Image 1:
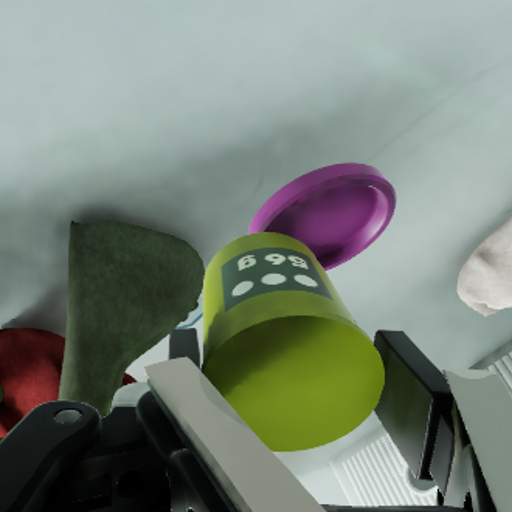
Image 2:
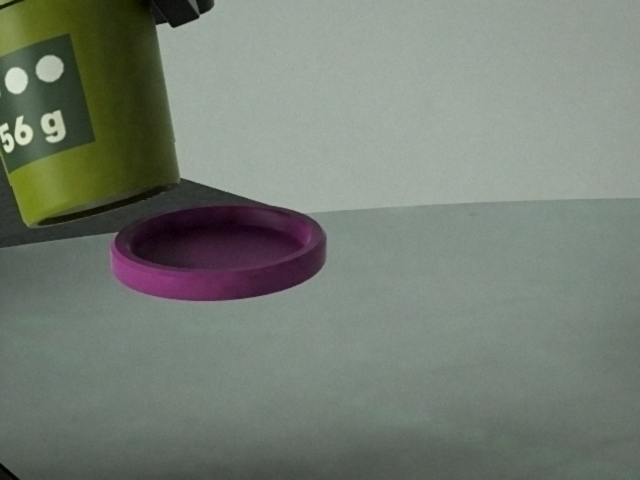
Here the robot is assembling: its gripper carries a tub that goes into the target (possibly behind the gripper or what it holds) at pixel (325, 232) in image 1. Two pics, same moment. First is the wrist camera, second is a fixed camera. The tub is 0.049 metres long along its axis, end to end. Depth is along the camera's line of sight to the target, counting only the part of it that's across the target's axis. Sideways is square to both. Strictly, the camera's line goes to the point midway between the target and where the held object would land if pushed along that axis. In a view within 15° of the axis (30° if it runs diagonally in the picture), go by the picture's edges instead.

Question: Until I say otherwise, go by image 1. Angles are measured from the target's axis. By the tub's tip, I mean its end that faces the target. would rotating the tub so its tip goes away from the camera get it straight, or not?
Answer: no
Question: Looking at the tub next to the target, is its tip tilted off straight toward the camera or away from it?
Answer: Its tip is tilted off away from the camera.
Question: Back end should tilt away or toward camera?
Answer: away
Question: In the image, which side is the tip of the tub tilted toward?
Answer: Right
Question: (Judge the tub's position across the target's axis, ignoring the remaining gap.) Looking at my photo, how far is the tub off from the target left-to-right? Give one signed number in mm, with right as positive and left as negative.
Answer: -25.1 mm
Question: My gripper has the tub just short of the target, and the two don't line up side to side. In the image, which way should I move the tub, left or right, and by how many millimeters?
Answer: Right, 25.1 mm
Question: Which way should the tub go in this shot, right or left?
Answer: It should go right.
